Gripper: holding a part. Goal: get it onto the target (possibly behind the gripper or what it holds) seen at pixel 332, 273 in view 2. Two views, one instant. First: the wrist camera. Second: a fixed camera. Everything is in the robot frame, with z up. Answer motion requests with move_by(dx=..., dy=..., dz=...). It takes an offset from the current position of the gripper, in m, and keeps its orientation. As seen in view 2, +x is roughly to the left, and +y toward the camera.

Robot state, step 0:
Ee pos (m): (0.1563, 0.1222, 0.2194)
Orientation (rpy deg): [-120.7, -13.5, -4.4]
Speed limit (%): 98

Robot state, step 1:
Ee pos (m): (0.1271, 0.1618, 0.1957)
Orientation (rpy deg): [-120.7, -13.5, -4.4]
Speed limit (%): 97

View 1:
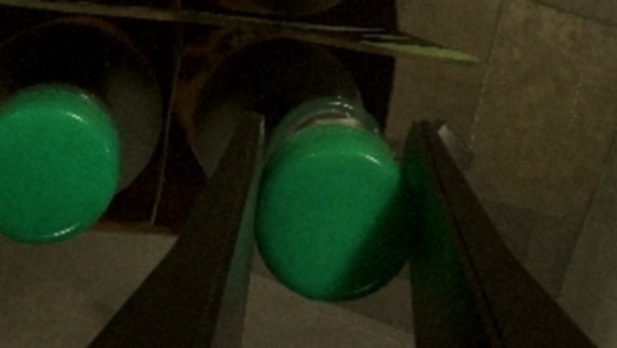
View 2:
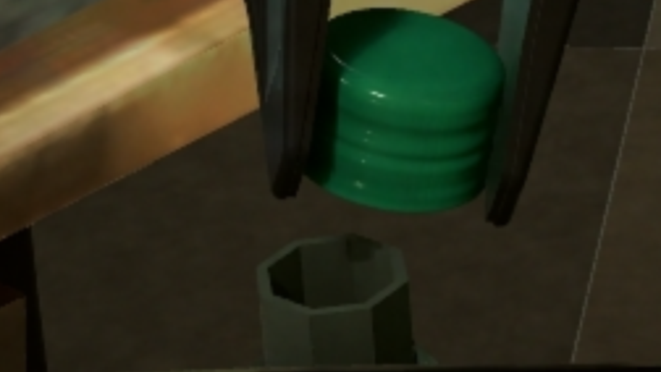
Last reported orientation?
[-120.7, -13.5, -4.4]
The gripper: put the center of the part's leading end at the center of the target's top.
move_by(dx=0.0083, dy=-0.0008, dz=-0.0158)
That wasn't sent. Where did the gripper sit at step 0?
(0.1563, 0.1222, 0.2194)
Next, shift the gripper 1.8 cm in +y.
move_by(dx=0.0000, dy=0.0180, dz=0.0000)
